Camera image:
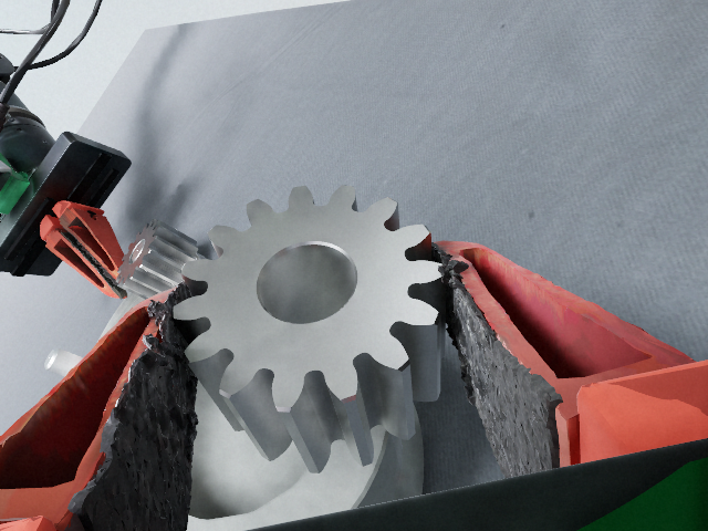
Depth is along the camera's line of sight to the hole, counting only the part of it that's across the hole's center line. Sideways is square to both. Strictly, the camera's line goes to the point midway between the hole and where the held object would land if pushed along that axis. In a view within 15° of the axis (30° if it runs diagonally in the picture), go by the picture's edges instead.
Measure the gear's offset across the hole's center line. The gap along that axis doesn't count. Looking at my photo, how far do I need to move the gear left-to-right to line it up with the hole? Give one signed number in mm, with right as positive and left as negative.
-22.4 mm
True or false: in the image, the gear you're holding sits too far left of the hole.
False
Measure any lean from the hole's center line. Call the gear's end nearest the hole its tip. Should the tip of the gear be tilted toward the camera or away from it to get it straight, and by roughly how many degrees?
Toward the camera, 1.6°
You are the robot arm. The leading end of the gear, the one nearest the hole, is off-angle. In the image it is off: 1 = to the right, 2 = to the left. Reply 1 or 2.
2
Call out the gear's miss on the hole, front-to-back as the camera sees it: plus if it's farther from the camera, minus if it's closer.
-17.5 mm
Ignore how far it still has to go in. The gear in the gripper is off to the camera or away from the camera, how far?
To the camera, 17.5 mm.
